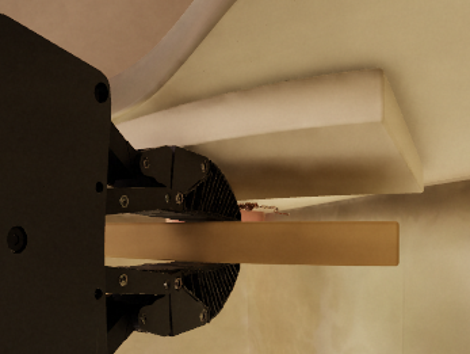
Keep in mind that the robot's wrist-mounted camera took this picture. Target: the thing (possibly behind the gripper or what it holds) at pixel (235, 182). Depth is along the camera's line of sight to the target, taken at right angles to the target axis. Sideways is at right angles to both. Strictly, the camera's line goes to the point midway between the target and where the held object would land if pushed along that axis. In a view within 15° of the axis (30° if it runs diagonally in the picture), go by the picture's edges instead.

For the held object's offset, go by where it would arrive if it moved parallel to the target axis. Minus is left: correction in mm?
-3.3 mm
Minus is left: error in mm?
3.3 mm
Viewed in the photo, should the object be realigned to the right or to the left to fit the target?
Left
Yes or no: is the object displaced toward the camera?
No
